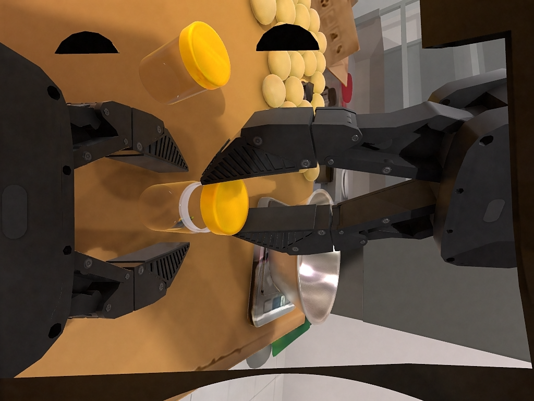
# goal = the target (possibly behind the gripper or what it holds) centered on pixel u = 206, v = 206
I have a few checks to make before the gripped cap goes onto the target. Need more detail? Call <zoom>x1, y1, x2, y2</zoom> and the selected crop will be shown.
<zoom>180, 160, 280, 260</zoom>
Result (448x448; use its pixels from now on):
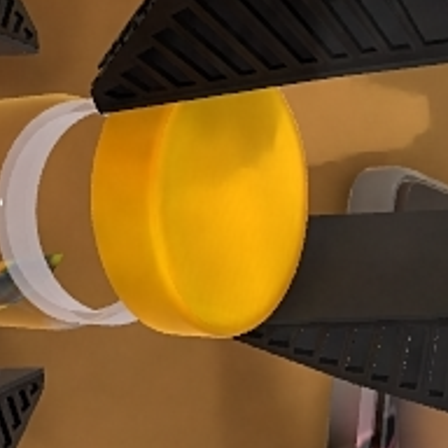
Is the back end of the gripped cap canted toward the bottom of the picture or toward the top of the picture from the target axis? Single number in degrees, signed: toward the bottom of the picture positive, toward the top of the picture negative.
1
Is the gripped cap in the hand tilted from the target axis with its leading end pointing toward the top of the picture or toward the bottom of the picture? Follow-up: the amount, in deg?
Up, 1°
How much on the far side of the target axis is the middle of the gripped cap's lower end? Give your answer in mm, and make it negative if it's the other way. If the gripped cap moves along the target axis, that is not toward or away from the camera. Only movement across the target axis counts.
0.2
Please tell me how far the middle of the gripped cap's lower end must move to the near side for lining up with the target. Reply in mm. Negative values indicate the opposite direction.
0.2
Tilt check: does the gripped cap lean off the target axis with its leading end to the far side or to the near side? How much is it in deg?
Near side, 6°
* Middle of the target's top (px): (120, 210)
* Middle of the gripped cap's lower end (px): (181, 195)
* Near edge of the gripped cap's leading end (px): (84, 196)
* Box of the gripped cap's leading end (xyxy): [84, 59, 257, 333]
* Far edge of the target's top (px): (199, 208)
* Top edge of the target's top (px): (118, 96)
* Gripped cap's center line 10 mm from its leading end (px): (232, 195)
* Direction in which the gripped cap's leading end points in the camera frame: [-0.90, 0.01, 0.43]
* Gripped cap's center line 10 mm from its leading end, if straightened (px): (228, 194)
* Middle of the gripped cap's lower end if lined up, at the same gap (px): (180, 209)
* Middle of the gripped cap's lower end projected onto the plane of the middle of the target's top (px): (121, 197)
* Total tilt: 6°
